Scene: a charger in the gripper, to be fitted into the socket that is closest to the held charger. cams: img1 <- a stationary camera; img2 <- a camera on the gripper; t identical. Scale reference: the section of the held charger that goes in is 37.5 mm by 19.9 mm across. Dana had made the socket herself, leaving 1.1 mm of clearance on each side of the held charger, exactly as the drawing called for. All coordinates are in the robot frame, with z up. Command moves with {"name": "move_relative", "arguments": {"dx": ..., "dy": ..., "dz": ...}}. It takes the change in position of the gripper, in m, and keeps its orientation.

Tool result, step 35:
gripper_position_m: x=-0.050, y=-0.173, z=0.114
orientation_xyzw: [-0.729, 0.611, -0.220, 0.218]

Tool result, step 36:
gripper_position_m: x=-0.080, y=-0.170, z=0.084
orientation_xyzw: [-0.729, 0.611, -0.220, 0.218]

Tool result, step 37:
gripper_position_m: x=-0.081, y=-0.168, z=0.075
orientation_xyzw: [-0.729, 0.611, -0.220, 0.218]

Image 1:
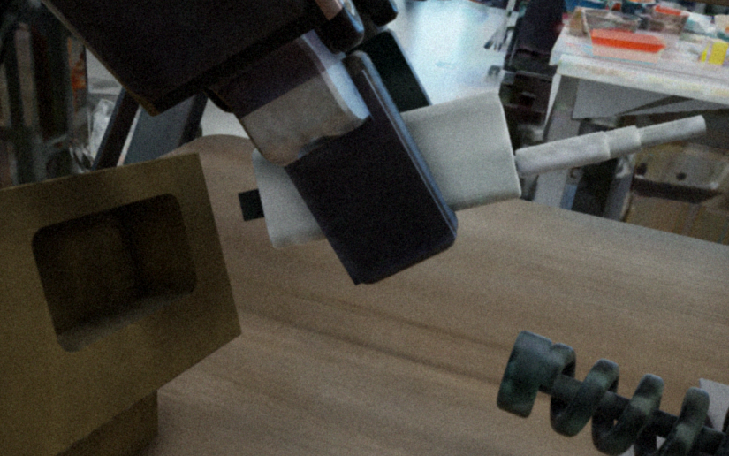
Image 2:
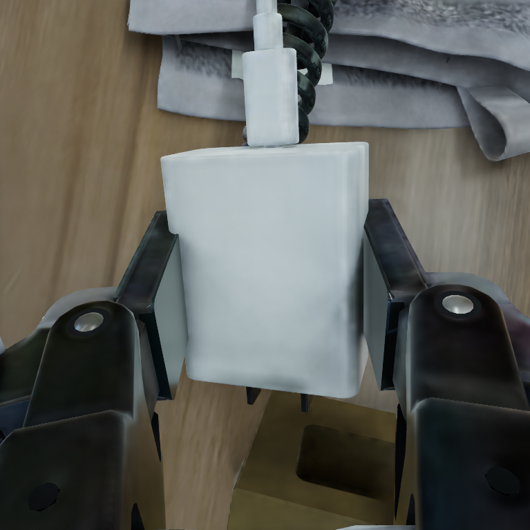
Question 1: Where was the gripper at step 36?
x=-0.080, y=-0.170, z=0.084
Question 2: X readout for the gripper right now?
-0.081
